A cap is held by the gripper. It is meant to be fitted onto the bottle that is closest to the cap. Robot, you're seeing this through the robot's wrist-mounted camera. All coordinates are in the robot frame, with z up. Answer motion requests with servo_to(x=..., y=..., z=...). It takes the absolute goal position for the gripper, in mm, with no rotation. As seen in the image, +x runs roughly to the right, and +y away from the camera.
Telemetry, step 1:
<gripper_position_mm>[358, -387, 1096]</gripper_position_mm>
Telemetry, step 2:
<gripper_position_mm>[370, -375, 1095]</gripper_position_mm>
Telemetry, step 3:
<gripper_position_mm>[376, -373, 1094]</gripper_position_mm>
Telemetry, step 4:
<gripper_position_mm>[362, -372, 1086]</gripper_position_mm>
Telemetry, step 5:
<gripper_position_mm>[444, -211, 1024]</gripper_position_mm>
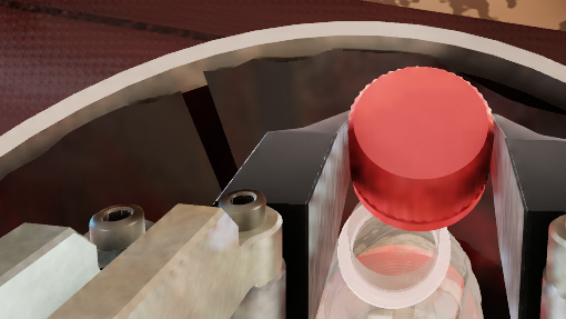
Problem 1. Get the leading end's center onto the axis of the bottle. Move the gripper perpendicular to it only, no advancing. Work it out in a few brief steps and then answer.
Now at [444, -211, 1024]
Move by [-6, 4, 0]
x: 444 - 6 = 438
y: -211 + 4 = -207
z: 1024 + 0 = 1024
Answer: servo_to(x=438, y=-207, z=1024)
